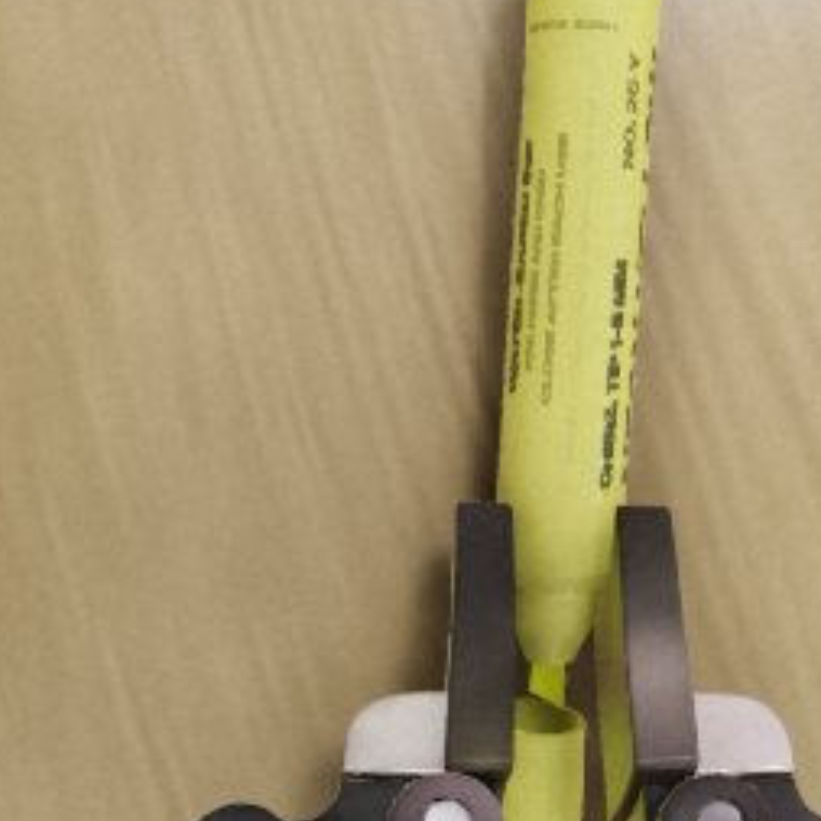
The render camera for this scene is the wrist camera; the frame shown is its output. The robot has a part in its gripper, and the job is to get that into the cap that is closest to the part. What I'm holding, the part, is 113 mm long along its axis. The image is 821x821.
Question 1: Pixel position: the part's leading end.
(552, 705)
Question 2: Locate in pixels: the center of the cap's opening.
(533, 716)
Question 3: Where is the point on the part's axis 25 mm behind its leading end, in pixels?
(565, 537)
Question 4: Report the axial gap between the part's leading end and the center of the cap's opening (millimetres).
2.2
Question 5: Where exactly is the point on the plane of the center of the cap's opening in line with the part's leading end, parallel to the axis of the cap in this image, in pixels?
(550, 719)
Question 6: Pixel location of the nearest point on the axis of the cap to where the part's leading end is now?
(535, 702)
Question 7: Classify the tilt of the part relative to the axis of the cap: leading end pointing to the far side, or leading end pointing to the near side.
Far side
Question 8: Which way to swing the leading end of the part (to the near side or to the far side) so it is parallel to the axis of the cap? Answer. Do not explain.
Near side
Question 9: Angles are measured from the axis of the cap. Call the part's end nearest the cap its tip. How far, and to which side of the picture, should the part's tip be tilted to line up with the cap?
3° to the left
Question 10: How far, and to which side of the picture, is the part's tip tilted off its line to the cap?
3° to the right
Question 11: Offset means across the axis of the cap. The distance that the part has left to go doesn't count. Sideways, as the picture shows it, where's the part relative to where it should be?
Too far right
